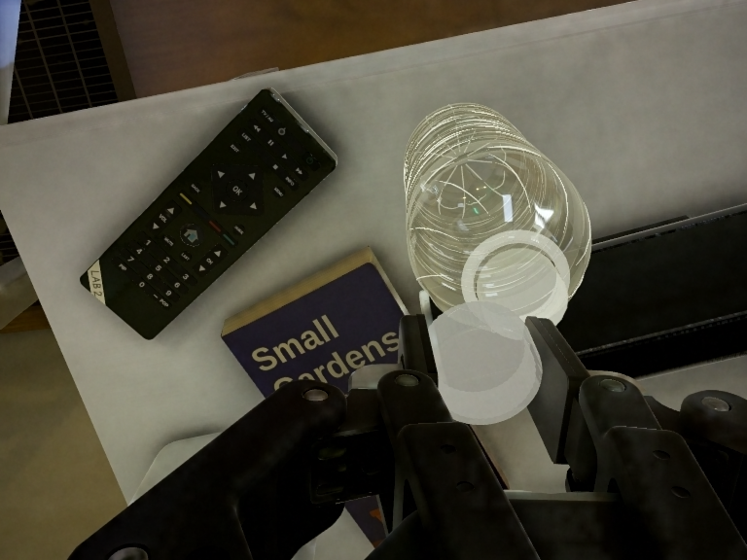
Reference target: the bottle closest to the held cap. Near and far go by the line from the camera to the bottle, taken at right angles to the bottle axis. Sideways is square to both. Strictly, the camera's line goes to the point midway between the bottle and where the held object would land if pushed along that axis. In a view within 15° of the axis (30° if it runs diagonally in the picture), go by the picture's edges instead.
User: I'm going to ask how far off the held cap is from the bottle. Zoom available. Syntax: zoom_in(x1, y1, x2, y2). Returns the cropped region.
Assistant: zoom_in(270, 130, 640, 500)
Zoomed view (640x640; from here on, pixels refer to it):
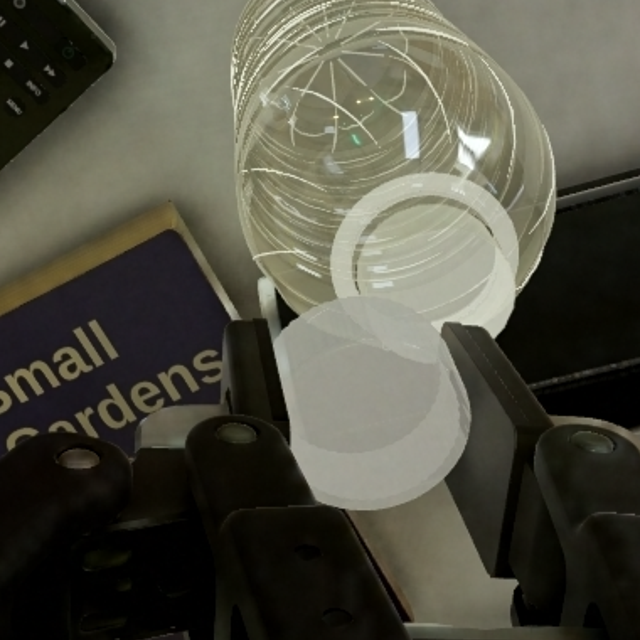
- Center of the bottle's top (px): [439, 297]
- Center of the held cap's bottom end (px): [355, 381]
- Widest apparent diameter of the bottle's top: 154 px
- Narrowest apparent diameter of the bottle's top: 134 px
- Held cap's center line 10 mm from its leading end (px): [366, 416]
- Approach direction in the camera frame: [0.03, -0.39, 0.92]
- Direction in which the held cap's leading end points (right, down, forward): [0.00, -0.40, 0.92]
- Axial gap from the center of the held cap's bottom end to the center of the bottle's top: 13.6 mm
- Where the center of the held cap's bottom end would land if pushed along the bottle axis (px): [346, 340]
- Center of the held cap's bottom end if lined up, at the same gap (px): [457, 336]
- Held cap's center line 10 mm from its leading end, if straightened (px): [364, 416]

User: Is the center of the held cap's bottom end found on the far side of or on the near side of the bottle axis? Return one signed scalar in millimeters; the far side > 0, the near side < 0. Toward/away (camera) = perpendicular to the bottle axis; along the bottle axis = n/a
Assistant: 2.4

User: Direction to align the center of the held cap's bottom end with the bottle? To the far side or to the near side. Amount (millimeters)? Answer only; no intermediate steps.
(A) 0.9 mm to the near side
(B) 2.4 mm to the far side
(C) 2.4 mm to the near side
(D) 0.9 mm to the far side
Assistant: C

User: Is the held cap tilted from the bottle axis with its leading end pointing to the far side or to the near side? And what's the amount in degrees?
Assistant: Near side, 1 degree

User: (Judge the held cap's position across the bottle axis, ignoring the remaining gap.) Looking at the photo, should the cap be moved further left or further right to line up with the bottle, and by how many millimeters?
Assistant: Further right, 16.3 mm

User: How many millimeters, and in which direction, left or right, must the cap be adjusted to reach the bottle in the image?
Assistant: 16.3 mm, right
